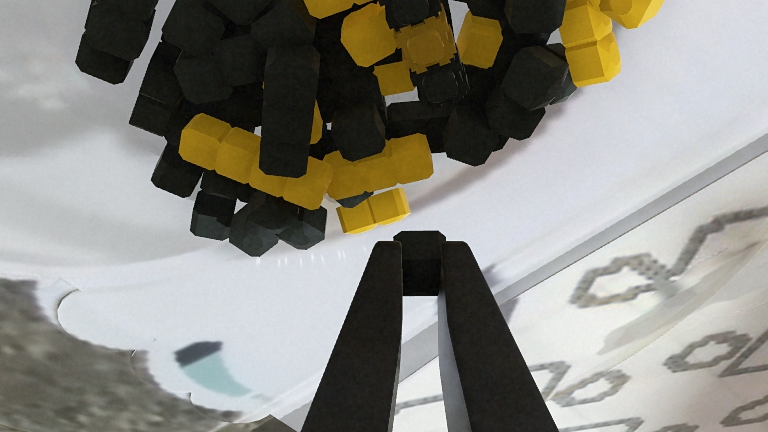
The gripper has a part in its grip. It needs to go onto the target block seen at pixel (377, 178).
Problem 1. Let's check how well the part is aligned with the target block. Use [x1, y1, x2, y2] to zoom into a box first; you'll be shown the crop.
[230, 80, 560, 410]
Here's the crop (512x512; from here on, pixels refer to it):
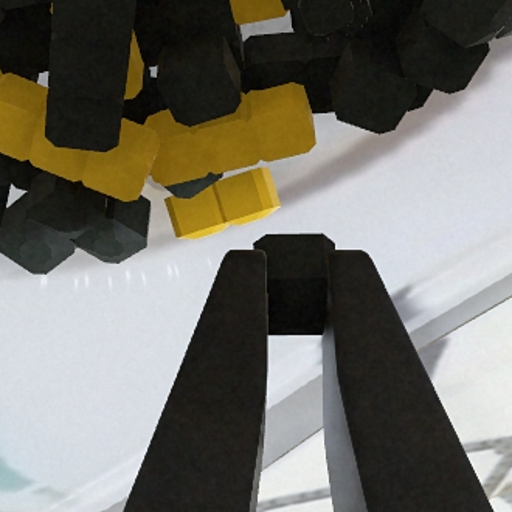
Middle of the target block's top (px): x=228, y=152
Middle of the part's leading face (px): x=293, y=262
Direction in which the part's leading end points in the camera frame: [0.00, -0.67, 0.74]
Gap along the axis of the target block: 22.1 mm
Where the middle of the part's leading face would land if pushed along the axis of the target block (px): x=281, y=135
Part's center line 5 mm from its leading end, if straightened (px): x=296, y=297

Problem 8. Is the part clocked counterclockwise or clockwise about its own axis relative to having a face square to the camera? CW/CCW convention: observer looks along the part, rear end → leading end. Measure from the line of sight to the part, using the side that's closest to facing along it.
Clockwise

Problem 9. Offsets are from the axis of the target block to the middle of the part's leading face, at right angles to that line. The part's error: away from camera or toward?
Toward the camera.

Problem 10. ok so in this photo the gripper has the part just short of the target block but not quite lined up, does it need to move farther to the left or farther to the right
farther to the left

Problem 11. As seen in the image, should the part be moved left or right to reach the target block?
Left
